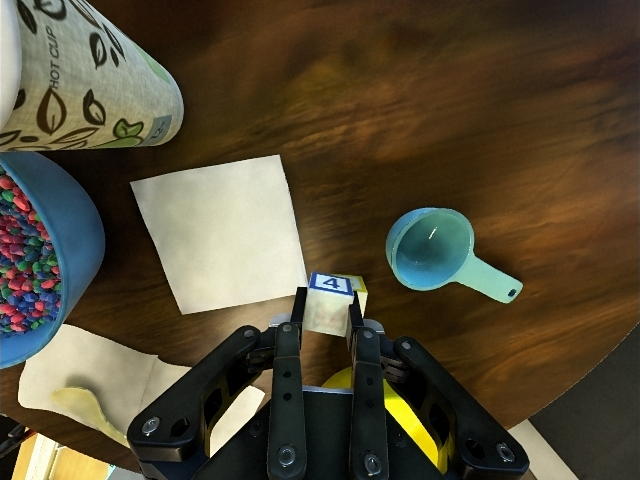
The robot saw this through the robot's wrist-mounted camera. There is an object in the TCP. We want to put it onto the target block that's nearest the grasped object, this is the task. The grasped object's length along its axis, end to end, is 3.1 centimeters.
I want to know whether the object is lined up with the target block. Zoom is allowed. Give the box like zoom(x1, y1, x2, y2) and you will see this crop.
zoom(260, 240, 400, 380)
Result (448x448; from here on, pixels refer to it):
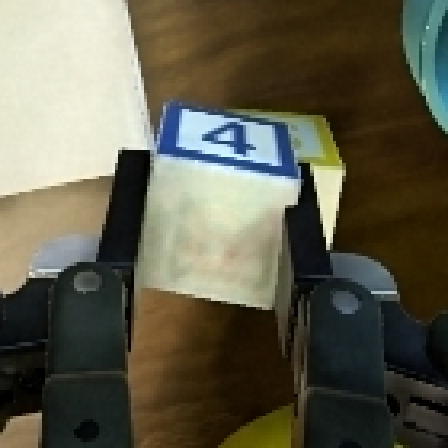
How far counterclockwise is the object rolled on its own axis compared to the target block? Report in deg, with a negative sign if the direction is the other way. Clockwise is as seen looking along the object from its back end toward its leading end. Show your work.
Across its leading end, its midline runs from (155, 158) to (277, 179)
Matched to the target block, that would run from (154, 162) to (278, 175)
So it's rolled about 4° clockwise
Answer: -4
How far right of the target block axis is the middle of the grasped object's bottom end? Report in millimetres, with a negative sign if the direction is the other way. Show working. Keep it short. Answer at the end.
Leading end at (216, 169), target block at (278, 216)
Gap along the axis ≈ 2.3 mm
Pushed straight on, it lands at (216, 164)
Its miss has a component of 54.5 px left
Scale that way ≈ 4.07 px/mm
Offset = 54.5 / 4.07 = 13.4 mm
Answer: -13.4
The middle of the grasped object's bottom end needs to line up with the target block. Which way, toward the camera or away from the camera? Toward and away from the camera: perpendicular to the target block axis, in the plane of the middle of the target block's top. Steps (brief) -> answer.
Leading end at (216, 169), target block at (278, 216)
Gap along the axis ≈ 2.3 mm
Pushed straight on, it lands at (216, 164)
Its miss has a component of 58.8 px toward the camera
Scale that way ≈ 3.6 px/mm
Offset = 58.8 / 3.6 = 16.3 mm
Answer: away
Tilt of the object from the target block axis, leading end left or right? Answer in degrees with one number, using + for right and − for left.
+1
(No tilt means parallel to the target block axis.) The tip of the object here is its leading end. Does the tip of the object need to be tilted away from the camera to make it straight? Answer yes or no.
no
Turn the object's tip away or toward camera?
toward
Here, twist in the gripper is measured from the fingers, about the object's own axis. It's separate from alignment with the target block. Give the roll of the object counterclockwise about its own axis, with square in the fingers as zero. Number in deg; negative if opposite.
-6
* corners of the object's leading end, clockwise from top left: (165, 99), (290, 121), (265, 236), (145, 215)
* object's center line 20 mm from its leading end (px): (216, 209)
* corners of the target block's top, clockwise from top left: (225, 157), (346, 168), (328, 272), (212, 261)
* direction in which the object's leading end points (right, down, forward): [0.03, -0.21, 0.98]
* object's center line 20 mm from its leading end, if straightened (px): (219, 215)
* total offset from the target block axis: 21.1 mm
